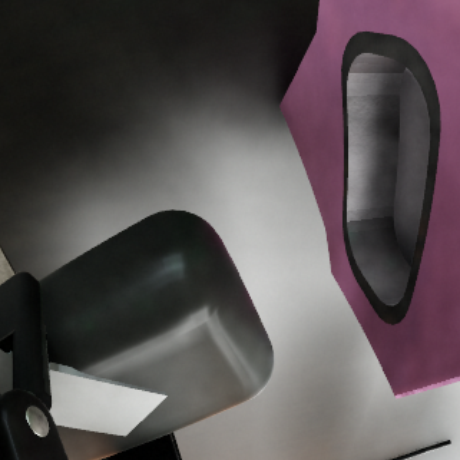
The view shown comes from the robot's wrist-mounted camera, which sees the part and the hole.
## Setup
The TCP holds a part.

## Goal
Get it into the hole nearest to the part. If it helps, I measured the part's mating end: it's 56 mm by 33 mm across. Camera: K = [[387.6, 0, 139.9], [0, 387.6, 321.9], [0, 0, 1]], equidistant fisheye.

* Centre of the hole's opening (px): (379, 183)
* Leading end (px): (248, 293)
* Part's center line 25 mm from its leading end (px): (160, 337)
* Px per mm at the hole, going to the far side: 2.0
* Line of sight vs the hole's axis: 62°
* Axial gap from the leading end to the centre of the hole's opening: 3.4 cm
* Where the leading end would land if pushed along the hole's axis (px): (371, 273)
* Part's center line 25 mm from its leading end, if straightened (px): (149, 310)
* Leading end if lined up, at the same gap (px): (238, 201)
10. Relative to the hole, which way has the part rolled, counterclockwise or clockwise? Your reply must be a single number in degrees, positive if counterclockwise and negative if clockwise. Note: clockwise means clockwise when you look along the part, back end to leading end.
-6
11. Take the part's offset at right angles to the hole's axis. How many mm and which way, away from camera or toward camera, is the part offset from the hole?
13 mm away from the camera.
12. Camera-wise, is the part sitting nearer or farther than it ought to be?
farther
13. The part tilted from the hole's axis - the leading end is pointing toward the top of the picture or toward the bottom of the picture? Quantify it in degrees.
17° up
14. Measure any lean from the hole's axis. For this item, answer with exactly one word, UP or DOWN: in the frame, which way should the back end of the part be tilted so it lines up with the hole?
UP
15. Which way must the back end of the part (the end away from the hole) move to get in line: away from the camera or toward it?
Toward it
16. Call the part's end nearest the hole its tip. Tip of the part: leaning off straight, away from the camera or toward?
Toward
